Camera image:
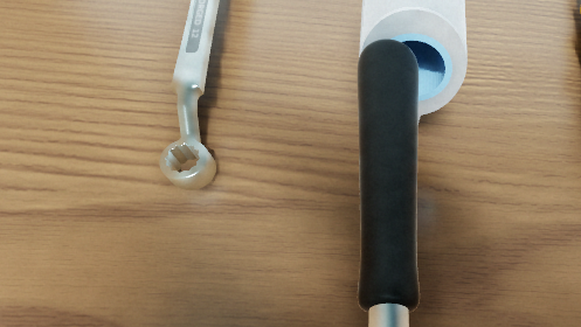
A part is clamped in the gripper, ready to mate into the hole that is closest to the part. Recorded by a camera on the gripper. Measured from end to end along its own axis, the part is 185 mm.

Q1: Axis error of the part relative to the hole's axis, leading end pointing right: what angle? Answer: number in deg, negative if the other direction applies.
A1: -1
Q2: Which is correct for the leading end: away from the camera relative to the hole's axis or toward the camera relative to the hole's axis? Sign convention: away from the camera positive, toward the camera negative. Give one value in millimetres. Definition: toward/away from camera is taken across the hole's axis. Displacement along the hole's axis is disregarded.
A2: -3.6
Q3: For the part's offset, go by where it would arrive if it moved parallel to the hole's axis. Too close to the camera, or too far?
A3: Too close.
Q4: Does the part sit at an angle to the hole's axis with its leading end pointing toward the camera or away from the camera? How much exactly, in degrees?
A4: Toward, 1°
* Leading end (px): x=388, y=59
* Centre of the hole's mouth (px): x=412, y=70
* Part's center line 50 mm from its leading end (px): x=387, y=196
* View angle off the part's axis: 38°
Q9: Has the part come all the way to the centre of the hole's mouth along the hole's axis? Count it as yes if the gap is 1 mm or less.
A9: Yes
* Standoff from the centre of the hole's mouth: 0.5 mm
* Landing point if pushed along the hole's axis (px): x=388, y=58
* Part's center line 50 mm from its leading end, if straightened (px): x=384, y=194
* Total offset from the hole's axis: 8.9 mm
